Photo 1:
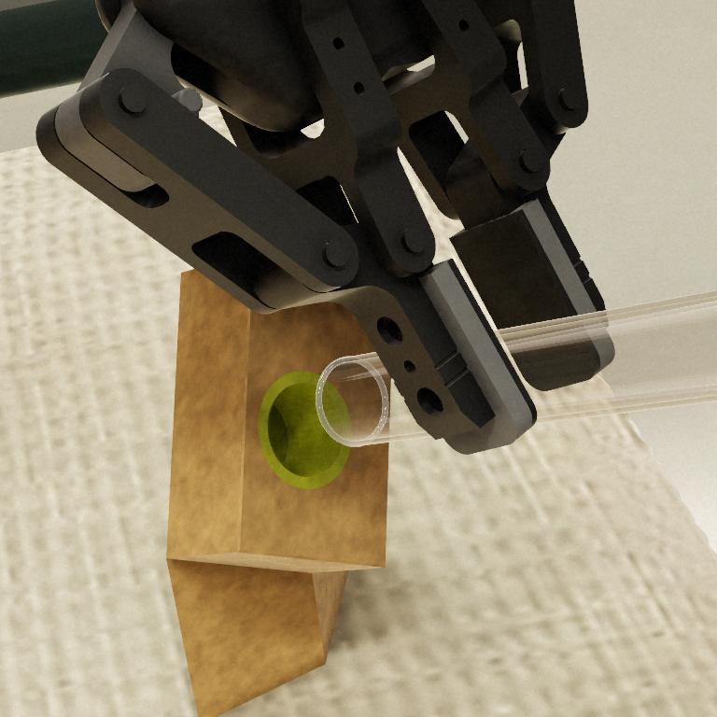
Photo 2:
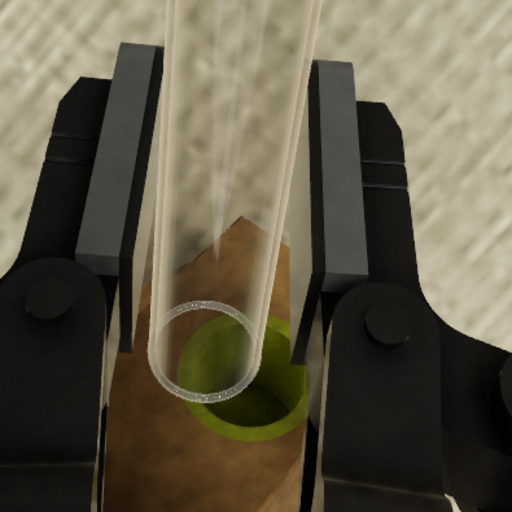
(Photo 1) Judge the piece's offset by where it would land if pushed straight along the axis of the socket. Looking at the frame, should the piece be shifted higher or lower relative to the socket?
Lower
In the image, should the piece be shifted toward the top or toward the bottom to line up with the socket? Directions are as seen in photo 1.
Toward the bottom
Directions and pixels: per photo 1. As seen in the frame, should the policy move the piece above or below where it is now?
Below
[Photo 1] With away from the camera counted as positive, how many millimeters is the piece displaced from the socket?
7.5 mm
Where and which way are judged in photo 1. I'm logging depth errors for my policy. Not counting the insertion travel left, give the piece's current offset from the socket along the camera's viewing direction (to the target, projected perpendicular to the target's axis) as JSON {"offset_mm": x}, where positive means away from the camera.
{"offset_mm": 7.5}
